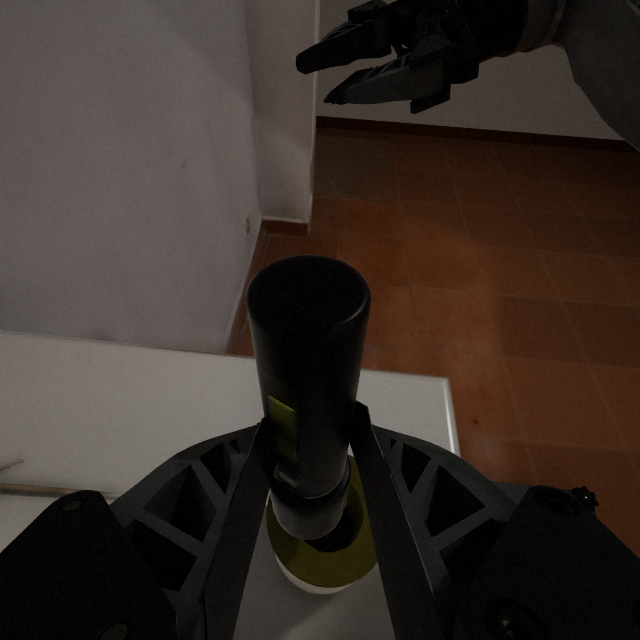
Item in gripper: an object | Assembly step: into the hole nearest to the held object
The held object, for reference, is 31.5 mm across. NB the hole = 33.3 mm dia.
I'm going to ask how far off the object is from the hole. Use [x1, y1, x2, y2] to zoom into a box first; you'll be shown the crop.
[190, 370, 450, 630]
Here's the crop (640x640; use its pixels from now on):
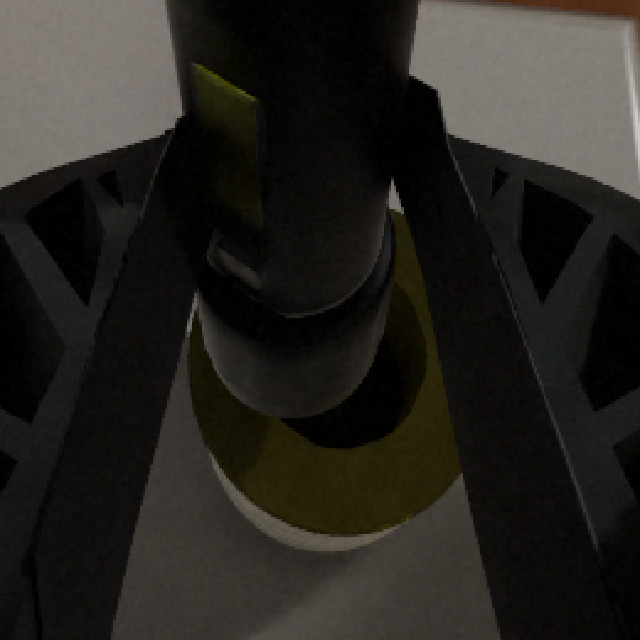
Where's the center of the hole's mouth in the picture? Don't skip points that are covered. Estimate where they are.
(341, 348)
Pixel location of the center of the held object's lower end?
(293, 322)
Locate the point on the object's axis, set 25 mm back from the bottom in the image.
(293, 264)
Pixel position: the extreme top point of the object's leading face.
(294, 237)
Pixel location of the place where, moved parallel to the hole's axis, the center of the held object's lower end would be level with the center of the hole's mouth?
(290, 348)
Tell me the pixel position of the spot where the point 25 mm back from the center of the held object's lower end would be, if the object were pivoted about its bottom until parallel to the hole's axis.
(296, 283)
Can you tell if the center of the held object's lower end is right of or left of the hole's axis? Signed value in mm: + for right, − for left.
-10
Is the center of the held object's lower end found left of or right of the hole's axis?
Left
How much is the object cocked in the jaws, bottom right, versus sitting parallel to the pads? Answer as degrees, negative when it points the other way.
0
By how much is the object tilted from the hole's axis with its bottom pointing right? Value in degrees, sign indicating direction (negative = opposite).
1
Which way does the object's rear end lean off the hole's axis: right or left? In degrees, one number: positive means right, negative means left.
-1
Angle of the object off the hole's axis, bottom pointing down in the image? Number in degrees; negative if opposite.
7
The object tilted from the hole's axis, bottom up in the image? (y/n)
No
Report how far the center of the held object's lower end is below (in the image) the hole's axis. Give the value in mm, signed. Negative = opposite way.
0
